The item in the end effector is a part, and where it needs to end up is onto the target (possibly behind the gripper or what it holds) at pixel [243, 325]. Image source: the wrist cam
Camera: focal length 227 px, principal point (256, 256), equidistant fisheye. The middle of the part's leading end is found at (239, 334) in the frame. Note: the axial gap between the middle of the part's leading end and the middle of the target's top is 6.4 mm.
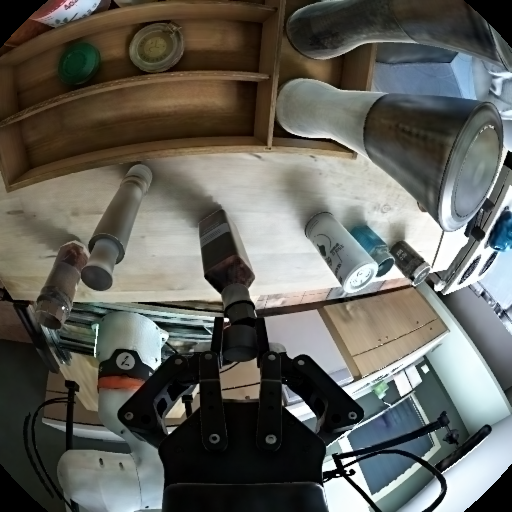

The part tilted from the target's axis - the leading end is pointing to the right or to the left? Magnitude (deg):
12 degrees right
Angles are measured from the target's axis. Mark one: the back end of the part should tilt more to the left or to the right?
right
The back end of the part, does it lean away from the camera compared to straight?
No
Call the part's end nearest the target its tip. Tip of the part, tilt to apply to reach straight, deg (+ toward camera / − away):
3°
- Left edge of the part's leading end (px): (222, 335)
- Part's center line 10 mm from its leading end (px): (239, 345)
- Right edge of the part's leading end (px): (257, 332)
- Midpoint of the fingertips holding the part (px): (239, 326)
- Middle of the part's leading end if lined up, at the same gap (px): (245, 331)
